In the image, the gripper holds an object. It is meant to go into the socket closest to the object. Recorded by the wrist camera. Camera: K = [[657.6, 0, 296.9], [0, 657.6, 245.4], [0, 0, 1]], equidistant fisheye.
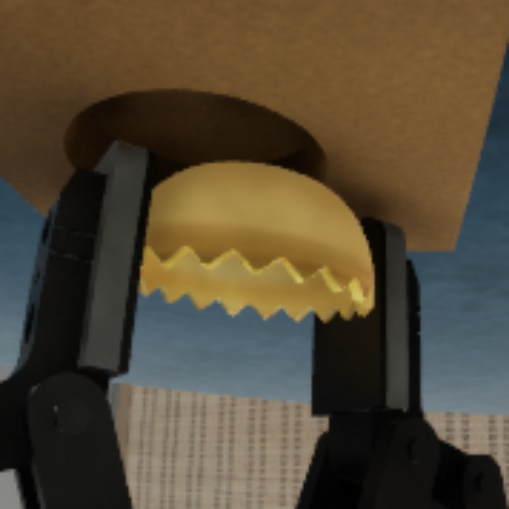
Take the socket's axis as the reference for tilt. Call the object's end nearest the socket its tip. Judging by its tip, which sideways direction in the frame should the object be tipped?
Left
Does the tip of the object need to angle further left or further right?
Further left
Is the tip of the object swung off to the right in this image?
Yes.
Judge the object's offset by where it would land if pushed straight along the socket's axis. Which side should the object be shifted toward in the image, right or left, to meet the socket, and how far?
Left, 12 mm
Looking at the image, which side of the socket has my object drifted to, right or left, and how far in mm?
Right, 12 mm
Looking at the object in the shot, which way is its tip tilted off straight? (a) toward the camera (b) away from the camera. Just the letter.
a
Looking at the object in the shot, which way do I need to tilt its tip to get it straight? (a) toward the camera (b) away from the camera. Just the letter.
b
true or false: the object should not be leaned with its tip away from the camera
false
